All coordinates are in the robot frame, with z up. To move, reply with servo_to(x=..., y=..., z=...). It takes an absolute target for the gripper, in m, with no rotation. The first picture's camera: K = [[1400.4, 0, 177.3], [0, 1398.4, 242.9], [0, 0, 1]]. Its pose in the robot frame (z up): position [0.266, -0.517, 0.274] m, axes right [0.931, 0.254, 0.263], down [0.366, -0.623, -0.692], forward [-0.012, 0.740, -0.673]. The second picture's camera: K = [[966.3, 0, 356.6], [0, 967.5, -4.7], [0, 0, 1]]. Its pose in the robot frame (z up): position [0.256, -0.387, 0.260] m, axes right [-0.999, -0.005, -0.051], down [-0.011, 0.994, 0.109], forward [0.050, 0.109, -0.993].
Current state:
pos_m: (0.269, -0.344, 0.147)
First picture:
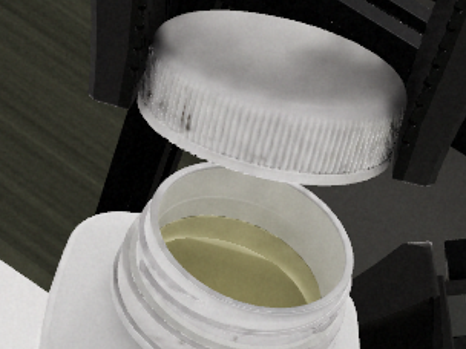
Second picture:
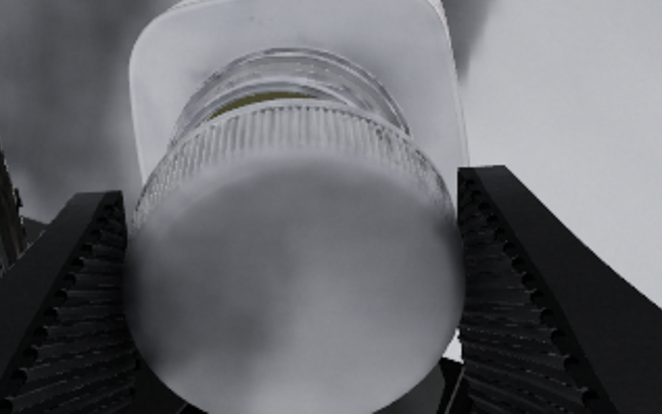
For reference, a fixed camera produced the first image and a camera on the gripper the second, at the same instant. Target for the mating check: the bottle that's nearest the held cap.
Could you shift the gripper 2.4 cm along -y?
servo_to(x=0.269, y=-0.368, z=0.147)

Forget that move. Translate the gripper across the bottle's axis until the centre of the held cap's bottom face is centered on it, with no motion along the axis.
servo_to(x=0.274, y=-0.342, z=0.147)
